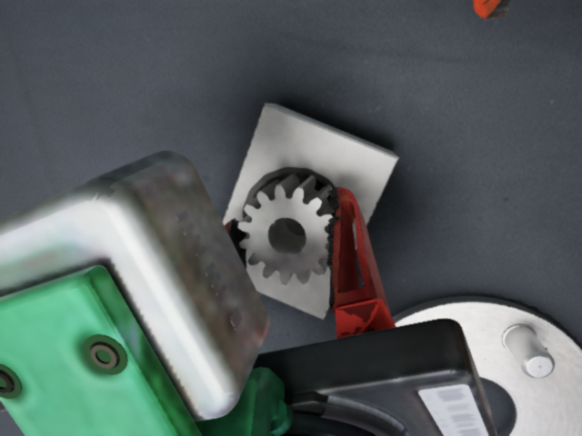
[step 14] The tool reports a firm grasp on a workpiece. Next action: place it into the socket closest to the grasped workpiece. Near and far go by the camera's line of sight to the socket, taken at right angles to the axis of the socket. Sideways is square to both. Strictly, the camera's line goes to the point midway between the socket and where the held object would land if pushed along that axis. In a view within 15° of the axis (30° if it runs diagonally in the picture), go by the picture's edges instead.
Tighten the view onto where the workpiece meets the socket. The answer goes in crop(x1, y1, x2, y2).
crop(210, 130, 400, 320)
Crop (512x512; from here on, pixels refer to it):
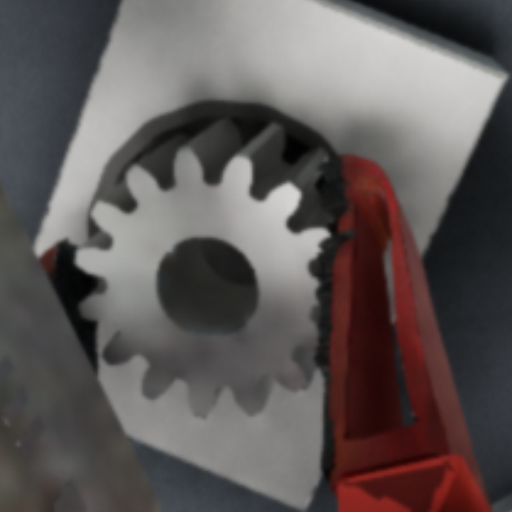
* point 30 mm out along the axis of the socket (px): [200, 292]
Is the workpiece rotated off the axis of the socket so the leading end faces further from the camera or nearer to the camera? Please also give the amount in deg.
4 degrees nearer
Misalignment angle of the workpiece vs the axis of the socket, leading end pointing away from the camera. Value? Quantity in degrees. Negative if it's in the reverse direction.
-4
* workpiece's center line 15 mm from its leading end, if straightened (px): [232, 265]
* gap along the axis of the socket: 4.7 mm
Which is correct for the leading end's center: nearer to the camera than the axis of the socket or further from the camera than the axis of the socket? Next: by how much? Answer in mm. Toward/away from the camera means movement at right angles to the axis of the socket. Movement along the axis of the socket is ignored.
2.8 mm nearer
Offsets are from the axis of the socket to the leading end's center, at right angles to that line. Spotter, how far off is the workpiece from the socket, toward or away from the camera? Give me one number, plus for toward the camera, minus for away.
+2.8 mm
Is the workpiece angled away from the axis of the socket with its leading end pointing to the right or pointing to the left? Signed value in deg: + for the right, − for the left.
5
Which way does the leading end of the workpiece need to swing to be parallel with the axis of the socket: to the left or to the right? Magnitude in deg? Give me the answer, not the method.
5 degrees left
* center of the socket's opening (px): [226, 242]
